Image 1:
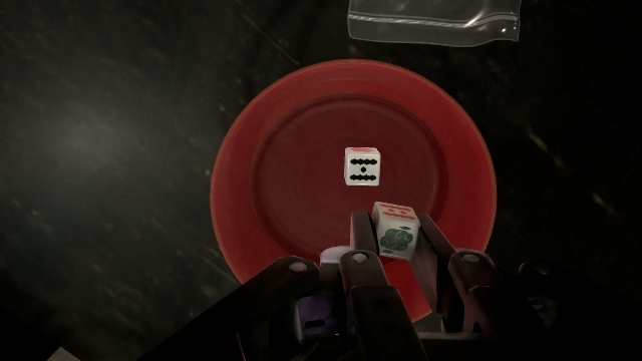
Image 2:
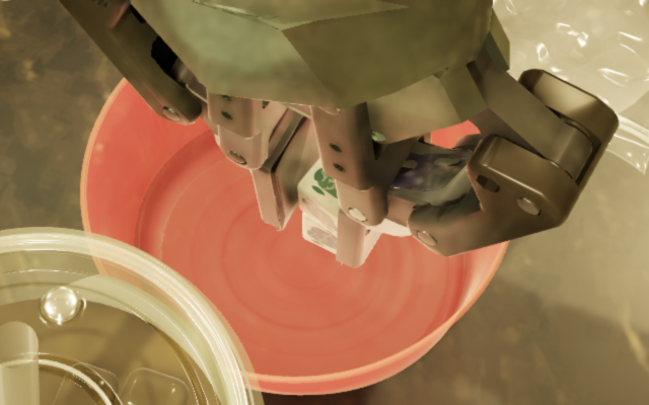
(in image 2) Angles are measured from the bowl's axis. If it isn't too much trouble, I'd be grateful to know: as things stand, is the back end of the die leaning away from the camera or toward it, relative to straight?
Toward

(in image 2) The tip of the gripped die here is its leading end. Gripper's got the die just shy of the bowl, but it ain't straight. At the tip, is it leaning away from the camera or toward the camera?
Away

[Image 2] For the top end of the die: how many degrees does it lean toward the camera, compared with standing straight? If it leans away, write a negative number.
+5°

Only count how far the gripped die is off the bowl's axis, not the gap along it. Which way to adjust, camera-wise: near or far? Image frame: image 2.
Far.

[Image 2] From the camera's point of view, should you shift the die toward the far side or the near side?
The far side

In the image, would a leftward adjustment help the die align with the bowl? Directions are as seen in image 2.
Yes
